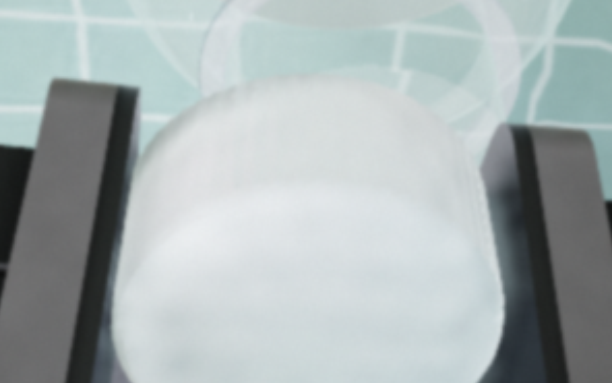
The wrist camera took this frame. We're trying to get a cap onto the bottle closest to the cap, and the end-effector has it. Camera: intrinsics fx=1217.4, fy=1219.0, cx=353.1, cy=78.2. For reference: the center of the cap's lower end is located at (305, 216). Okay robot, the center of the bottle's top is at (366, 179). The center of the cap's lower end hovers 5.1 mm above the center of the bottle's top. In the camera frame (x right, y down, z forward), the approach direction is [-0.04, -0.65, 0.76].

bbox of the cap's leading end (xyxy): [123, 70, 483, 339]
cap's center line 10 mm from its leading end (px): (308, 304)
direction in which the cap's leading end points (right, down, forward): [-0.05, -0.59, 0.81]
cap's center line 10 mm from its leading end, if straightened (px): (306, 310)
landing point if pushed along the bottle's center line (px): (305, 174)
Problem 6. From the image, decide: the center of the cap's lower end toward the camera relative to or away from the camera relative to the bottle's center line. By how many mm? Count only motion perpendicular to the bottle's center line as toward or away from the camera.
0.9 mm toward
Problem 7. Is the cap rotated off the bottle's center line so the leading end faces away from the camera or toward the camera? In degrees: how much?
4° away
